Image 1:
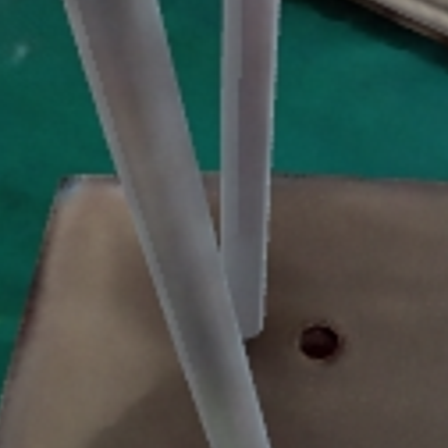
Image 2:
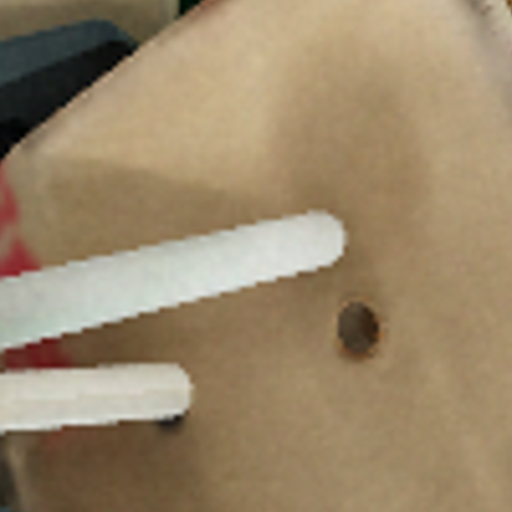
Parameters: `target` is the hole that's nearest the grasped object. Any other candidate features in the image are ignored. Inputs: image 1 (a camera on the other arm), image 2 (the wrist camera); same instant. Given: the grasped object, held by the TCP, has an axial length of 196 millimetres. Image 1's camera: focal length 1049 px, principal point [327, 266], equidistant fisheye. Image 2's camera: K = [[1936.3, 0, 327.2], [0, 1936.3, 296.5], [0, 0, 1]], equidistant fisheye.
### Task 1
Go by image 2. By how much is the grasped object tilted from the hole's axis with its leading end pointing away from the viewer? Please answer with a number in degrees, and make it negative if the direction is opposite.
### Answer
5
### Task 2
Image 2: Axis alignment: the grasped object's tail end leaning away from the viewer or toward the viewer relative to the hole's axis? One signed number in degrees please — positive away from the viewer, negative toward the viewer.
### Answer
-5
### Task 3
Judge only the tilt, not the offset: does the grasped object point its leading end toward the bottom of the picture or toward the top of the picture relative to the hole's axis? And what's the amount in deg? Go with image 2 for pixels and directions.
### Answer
4° up
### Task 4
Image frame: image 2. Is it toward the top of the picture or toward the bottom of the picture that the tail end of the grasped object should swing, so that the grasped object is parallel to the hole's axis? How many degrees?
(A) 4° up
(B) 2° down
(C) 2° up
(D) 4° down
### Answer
A
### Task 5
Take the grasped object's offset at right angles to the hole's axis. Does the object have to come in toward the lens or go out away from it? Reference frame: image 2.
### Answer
in
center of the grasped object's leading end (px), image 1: [241, 327]
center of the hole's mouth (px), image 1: [318, 342]
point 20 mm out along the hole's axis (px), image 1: [312, 219]
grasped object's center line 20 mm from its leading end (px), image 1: [245, 196]
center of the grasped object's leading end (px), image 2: [325, 237]
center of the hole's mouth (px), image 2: [357, 327]
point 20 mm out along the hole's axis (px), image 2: [224, 350]
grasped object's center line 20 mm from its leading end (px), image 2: [208, 265]
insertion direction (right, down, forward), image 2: [0.55, -0.08, 0.83]
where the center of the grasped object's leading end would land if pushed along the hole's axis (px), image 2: [329, 237]
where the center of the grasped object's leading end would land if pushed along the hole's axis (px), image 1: [242, 330]
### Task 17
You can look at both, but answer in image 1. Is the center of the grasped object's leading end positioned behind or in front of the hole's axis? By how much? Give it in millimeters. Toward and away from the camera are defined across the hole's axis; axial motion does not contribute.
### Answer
3 mm behind
